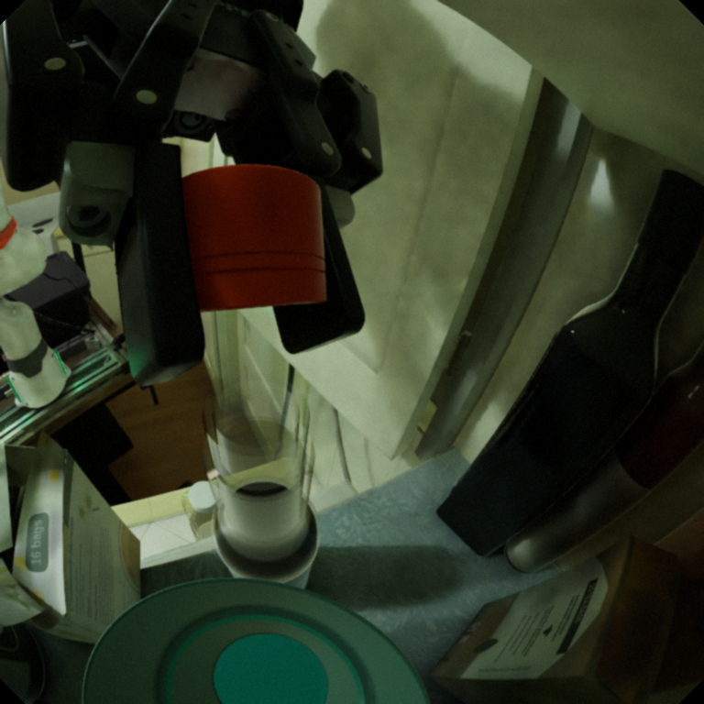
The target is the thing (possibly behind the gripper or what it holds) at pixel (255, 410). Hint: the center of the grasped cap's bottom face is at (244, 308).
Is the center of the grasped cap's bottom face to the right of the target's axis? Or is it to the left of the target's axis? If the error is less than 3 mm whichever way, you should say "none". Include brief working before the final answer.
Lower end at (244, 308), target at (255, 410)
Gap along the axis ≈ 26.7 mm
Pushed straight on, it lands at (248, 403)
Its miss has a component of 7.3 px left
Scale that way ≈ 4.12 px/mm
Offset = 7.3 / 4.12 = 1.8 mm
Final answer: none

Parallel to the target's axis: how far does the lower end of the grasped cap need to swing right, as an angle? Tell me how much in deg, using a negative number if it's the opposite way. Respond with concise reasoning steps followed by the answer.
Lower end at (244, 308)
20 mm back along its center line: (241, 206)
If it were straight, that would be at (247, 204)
The difference has a component of 7.6 px left
At about 5.52 px/mm, that's 7.6 / 5.52 = 1.4 mm
Its rear end leans asin(1.4 / 20) = 4° that way, so its lower end points right
Final answer: -4

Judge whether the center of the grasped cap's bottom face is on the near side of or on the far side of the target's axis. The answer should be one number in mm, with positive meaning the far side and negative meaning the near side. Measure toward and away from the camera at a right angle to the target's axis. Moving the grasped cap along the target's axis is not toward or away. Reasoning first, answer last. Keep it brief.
Lower end at (244, 308), target at (255, 410)
Gap along the axis ≈ 26.7 mm
Pushed straight on, it lands at (248, 403)
Its miss has a component of 7.3 px to the far side
Scale that way ≈ 3.12 px/mm
Offset = 7.3 / 3.12 = 2.3 mm
Final answer: 2.3

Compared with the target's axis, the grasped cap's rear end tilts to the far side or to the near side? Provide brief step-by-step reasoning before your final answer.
If it were straight, the grasped cap would be seen about 59° from end-on
It's seen about 90° from end-on
Its rear end leans 90 - 59 = 31° to the far side, so its lower end points to the near side
Final answer: far side
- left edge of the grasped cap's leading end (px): (164, 315)
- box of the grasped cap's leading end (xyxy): [162, 302, 326, 316]
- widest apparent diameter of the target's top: 108 px
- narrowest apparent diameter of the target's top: 83 px
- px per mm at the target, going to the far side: 3.2
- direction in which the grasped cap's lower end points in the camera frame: [0.05, 0.99, 0.15]
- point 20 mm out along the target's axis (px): (253, 343)
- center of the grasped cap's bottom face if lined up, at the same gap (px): (253, 314)
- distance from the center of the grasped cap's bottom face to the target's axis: 2.9 mm
